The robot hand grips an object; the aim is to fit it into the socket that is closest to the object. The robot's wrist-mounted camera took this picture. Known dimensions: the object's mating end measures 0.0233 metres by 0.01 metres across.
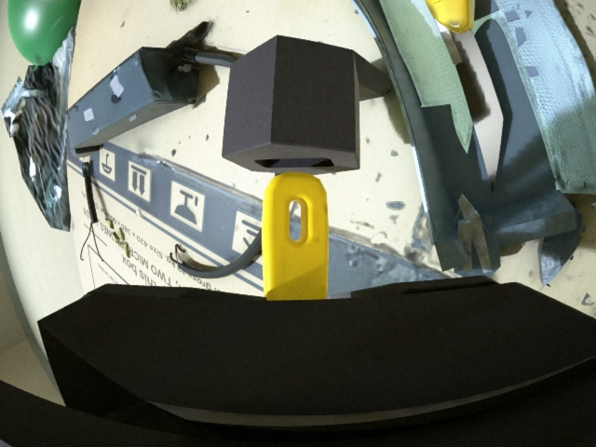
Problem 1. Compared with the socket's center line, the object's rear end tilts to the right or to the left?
right
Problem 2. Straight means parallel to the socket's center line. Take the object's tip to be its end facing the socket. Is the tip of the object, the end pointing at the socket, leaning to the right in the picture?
No
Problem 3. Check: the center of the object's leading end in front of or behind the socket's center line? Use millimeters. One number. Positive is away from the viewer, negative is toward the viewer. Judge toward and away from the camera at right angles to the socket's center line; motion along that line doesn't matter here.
0.4
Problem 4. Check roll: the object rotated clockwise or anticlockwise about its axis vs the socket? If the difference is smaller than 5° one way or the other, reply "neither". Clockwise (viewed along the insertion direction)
clockwise
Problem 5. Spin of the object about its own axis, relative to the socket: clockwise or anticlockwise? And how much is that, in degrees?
clockwise, 31°
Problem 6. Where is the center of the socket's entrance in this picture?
(294, 163)
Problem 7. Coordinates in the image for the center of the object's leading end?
(295, 173)
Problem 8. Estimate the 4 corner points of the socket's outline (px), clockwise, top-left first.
(251, 160), (329, 157), (335, 166), (265, 168)
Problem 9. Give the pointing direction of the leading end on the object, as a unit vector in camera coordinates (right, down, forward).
[0.00, -1.00, 0.01]
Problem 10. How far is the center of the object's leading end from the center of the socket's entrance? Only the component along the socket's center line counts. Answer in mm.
3.9 mm
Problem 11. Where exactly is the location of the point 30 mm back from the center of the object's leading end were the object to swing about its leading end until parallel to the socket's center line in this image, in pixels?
(292, 255)
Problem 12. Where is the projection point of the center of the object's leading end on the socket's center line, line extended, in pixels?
(294, 173)
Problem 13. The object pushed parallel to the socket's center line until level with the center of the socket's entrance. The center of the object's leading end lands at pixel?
(295, 163)
